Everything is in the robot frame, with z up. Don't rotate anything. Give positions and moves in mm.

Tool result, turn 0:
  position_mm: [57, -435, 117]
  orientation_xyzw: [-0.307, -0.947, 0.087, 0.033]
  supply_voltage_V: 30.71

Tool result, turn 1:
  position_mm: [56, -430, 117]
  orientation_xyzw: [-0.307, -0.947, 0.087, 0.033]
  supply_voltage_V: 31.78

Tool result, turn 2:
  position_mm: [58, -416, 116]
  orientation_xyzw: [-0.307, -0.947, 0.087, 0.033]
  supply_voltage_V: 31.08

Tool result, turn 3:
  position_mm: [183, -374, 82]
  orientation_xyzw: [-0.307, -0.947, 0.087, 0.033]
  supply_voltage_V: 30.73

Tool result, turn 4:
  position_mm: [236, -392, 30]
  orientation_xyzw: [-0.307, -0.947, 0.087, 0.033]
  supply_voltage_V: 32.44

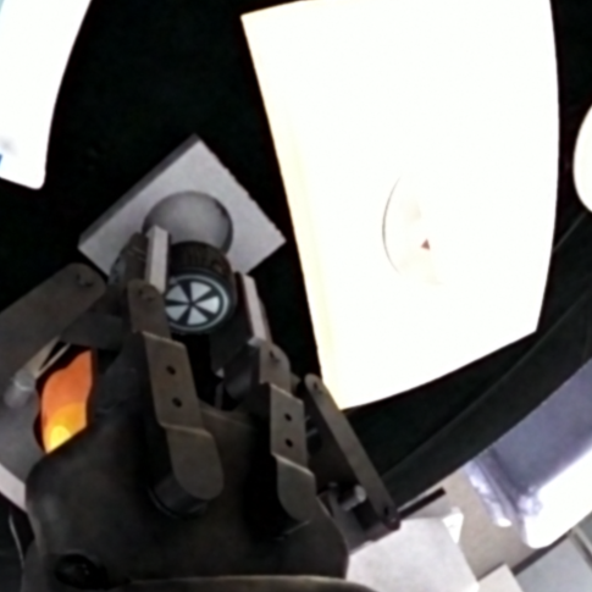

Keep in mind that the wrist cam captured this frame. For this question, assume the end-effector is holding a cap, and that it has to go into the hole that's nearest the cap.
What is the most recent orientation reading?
[-0.307, -0.947, 0.087, 0.033]
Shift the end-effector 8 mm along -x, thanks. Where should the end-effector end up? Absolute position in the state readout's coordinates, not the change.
[228, -392, 30]
